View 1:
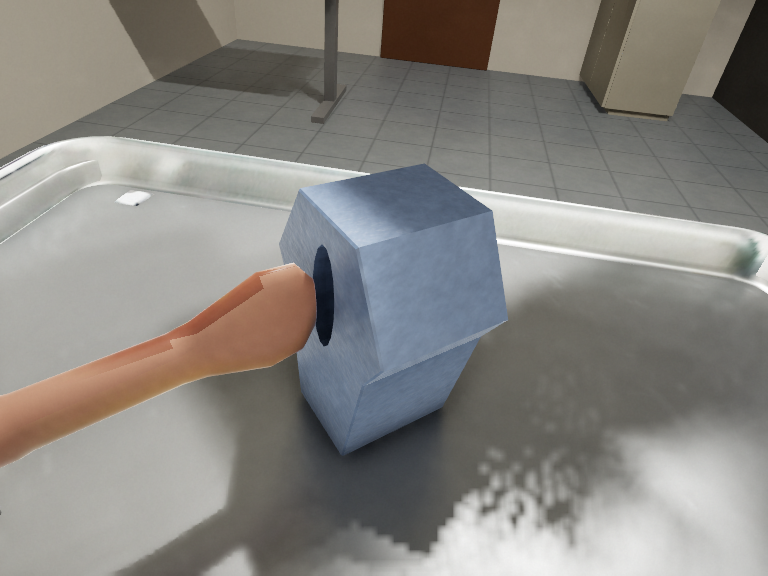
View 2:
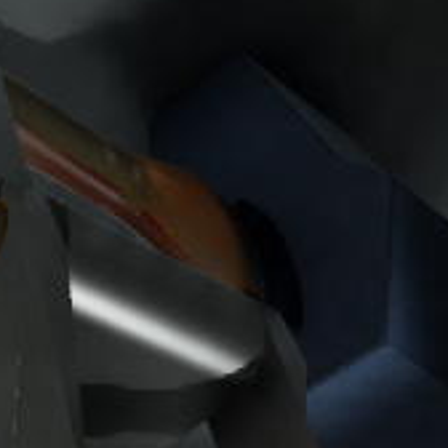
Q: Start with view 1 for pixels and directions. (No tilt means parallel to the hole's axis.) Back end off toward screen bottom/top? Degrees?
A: Toward screen bottom, 4°
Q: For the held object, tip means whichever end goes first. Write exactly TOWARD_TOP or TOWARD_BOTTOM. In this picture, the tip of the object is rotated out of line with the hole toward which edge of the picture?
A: TOWARD_TOP
